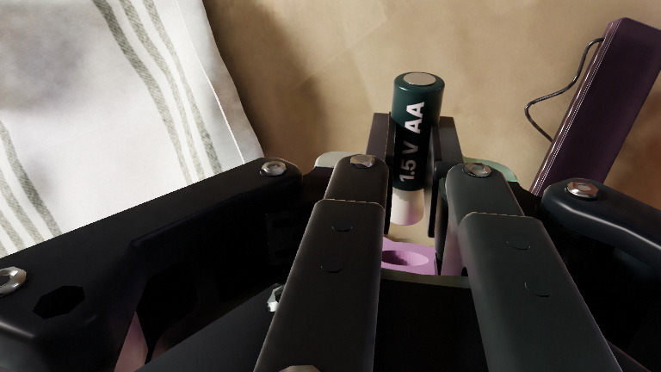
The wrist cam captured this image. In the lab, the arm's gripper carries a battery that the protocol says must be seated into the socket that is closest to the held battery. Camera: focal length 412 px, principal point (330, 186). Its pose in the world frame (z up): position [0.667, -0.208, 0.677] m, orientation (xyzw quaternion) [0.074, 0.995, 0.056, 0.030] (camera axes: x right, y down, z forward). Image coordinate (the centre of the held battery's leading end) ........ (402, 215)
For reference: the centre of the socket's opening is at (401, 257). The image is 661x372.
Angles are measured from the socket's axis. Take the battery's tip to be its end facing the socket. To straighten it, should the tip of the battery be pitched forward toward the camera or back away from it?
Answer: The tip should be pitched forward toward the camera.
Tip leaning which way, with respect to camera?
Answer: Away from the camera.
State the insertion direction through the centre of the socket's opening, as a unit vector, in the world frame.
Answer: [0.19, 0.98, 0.00]
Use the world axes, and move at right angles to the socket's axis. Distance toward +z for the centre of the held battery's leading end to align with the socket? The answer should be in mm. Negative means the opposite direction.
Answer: -5
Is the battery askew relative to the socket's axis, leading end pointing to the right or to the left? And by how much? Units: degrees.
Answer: 2.6° left
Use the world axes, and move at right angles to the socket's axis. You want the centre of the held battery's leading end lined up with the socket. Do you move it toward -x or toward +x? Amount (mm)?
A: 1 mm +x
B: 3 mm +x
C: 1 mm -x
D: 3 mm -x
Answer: C
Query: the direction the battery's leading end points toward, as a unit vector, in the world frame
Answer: [0.15, 0.85, -0.50]
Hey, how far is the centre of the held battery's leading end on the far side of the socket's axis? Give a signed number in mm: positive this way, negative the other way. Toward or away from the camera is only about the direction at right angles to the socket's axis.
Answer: -5
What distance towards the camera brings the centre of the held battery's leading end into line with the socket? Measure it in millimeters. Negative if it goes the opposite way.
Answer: -5
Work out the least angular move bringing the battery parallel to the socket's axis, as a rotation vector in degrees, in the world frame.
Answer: [29, -6, -1]
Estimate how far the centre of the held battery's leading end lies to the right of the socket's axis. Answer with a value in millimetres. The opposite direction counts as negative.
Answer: 0
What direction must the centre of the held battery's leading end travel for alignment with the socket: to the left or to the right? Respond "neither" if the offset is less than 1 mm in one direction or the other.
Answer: neither
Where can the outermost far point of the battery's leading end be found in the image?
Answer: (403, 204)
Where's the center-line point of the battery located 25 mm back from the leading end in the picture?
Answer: (410, 155)
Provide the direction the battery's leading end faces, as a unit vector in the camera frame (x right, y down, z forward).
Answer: [0.01, 0.80, 0.59]
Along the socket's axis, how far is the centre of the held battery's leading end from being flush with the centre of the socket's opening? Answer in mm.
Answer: 16 mm
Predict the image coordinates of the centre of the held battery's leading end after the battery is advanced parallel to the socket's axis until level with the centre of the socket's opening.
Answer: (399, 261)
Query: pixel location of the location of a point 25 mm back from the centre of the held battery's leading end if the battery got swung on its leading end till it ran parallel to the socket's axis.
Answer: (407, 144)
